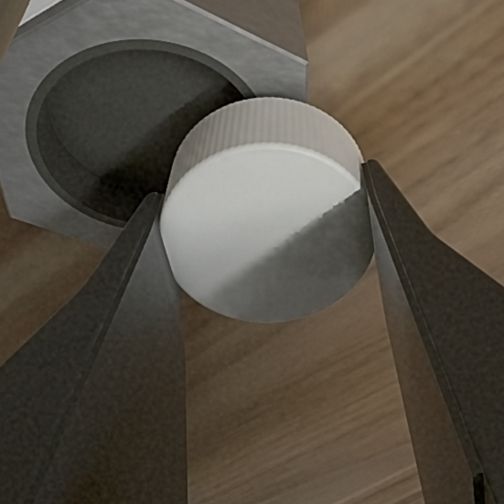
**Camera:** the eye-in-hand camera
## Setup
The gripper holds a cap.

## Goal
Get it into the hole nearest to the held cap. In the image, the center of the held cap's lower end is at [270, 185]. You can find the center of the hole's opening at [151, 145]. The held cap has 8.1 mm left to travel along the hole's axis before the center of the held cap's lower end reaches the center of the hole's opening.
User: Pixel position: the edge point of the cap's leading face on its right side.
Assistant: [365, 191]
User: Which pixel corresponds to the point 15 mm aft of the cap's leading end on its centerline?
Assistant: [269, 229]
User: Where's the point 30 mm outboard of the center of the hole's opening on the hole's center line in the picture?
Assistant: [136, 255]
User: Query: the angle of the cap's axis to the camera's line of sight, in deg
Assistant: 30.6°
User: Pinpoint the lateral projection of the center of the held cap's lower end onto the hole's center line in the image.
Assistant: [148, 171]
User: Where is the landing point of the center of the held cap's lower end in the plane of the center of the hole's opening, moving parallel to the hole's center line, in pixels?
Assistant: [268, 160]
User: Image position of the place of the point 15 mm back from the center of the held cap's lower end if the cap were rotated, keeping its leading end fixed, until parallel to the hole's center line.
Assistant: [274, 240]
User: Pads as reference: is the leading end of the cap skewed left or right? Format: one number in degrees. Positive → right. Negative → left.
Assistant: 0.3
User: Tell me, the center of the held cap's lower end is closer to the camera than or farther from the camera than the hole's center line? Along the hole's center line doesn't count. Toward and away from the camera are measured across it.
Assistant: Farther
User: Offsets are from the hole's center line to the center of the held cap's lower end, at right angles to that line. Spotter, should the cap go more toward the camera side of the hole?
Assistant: Yes
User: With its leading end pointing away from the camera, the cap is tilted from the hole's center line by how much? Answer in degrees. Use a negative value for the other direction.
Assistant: 8.7
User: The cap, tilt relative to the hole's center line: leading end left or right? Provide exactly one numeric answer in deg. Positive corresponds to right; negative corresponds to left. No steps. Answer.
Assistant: 3.6
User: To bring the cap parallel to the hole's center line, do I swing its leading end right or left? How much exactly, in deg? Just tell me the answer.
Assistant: Left, 3.6°
